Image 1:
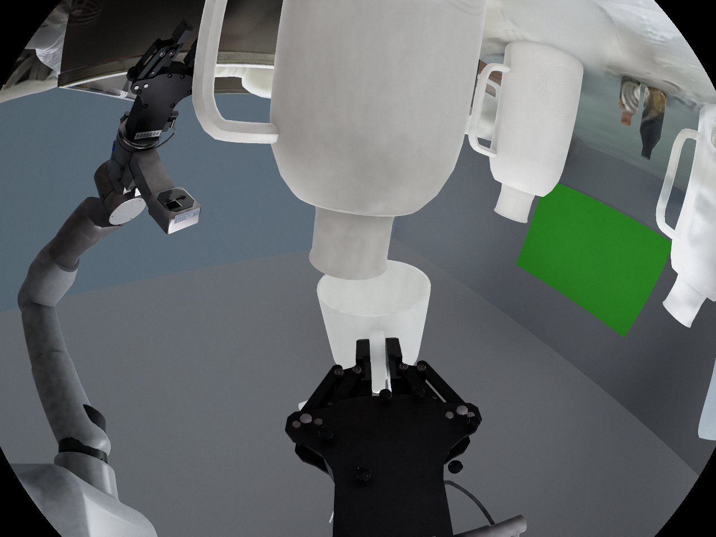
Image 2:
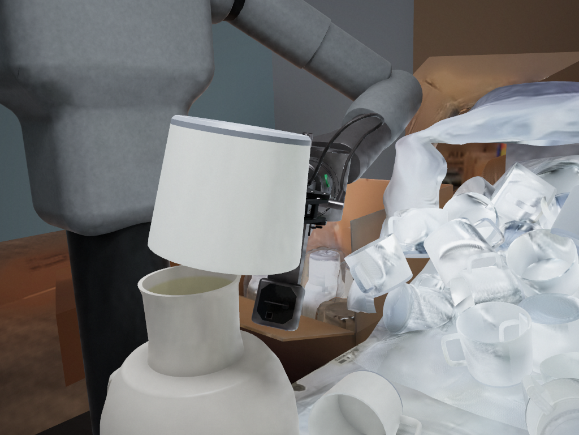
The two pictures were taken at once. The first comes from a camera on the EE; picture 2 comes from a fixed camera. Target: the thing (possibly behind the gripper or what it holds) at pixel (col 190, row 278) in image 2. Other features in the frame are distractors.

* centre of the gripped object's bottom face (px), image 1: (373, 282)
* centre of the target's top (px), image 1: (348, 258)
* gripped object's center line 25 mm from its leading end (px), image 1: (374, 308)
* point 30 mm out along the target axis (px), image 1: (344, 290)
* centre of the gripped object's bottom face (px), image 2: (225, 250)
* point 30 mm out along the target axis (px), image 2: (186, 230)
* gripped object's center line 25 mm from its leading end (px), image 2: (231, 210)
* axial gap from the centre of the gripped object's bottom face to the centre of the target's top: 17 mm
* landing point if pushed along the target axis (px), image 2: (227, 277)
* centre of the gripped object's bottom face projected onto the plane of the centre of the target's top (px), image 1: (377, 264)
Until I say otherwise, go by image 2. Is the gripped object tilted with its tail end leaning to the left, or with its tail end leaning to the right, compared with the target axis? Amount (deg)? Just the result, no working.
11.3° right
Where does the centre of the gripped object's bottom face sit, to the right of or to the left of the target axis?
right
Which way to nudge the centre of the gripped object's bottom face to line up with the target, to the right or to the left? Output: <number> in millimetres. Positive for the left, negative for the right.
22
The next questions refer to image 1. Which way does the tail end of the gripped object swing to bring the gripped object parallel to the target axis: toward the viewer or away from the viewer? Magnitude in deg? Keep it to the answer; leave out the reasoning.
2.8° away
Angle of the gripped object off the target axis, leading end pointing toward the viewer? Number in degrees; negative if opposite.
-2.8
